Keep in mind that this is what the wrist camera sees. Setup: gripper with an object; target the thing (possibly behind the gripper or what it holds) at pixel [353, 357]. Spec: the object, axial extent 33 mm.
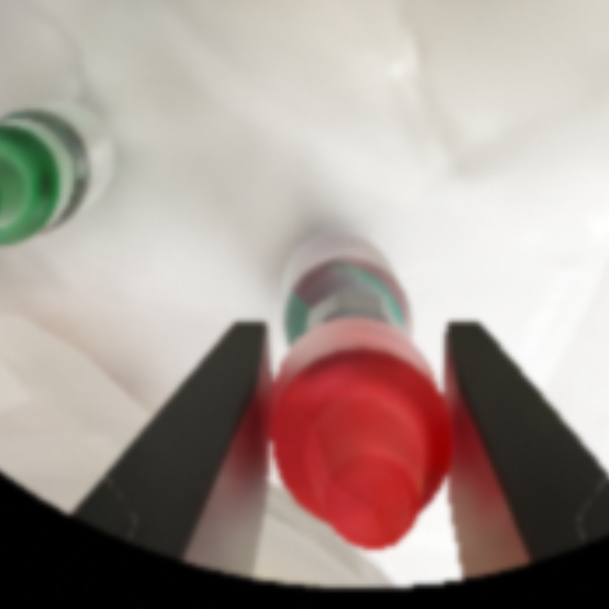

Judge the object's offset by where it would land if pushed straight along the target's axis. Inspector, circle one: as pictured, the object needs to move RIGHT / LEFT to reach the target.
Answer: Right
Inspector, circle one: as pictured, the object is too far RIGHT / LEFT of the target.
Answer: Left
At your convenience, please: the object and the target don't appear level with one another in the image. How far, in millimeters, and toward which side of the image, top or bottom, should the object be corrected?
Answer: Toward the bottom, 5.1 mm
